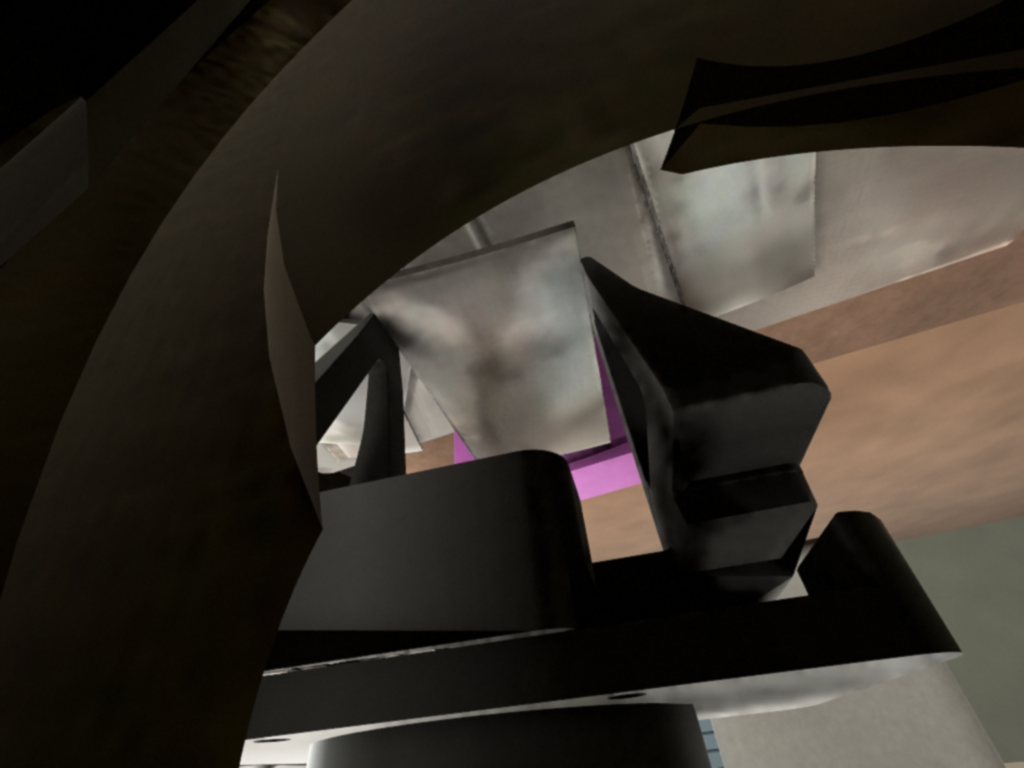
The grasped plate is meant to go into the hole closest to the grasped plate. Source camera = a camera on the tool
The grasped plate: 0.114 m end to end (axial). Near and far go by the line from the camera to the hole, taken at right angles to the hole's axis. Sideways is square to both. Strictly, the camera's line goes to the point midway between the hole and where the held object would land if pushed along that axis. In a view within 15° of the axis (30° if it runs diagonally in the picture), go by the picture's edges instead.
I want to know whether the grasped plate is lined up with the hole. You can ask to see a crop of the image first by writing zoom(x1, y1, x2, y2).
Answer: zoom(290, 170, 810, 690)
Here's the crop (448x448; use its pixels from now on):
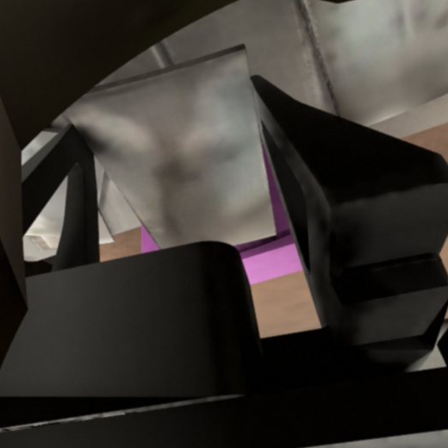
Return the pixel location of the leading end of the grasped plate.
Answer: x=219, y=245
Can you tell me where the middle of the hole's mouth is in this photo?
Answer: x=237, y=249
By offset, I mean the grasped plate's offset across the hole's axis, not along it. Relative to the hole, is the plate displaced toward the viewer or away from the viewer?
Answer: Toward the viewer
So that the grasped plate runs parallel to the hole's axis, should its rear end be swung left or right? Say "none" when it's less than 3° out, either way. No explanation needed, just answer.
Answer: Left
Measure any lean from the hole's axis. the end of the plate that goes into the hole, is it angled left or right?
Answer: left
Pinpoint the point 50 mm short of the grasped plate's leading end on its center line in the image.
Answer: x=197, y=192
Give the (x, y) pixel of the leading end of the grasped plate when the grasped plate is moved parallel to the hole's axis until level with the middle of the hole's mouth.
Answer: x=232, y=257
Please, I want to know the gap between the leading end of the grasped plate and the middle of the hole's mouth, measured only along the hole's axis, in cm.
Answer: 1.80 cm
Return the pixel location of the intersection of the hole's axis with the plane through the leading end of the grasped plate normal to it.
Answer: x=225, y=236
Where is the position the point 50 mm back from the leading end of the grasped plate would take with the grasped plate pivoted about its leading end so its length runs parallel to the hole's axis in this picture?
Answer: x=173, y=200
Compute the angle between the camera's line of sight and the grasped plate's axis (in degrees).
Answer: 29°
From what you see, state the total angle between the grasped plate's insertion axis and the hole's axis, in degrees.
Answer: 13°
